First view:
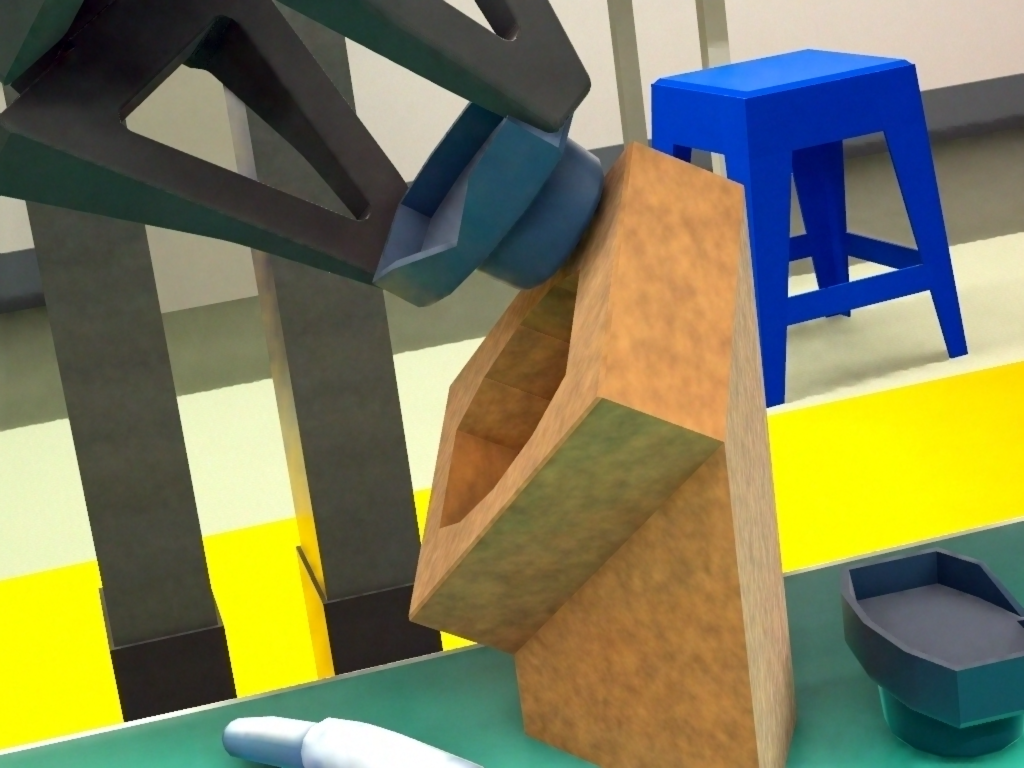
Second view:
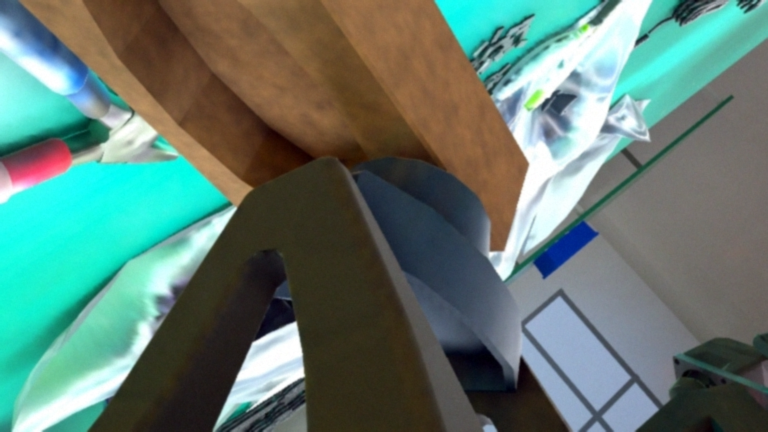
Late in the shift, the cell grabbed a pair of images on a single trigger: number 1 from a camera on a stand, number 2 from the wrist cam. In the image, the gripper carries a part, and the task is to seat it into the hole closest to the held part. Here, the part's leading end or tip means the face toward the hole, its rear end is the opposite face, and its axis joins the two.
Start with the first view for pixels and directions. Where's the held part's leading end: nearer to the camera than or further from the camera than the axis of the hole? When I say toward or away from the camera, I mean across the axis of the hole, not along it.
nearer
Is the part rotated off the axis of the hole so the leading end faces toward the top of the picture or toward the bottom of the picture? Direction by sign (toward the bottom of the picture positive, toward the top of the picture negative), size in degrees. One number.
6.8
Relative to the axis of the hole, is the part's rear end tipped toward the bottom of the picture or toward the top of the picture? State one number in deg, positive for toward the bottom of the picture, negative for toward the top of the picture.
-6.8
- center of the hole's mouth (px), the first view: (506, 404)
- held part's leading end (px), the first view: (566, 228)
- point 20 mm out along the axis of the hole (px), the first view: (402, 366)
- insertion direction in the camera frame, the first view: [0.91, 0.33, 0.25]
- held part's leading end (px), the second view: (417, 202)
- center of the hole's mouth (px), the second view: (243, 109)
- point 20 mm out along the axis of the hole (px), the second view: (186, 203)
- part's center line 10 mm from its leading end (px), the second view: (405, 254)
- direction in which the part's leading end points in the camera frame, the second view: [0.21, -0.83, 0.51]
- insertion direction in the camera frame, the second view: [0.33, -0.79, 0.51]
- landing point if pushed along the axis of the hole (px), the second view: (421, 191)
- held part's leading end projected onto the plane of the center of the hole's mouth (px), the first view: (578, 233)
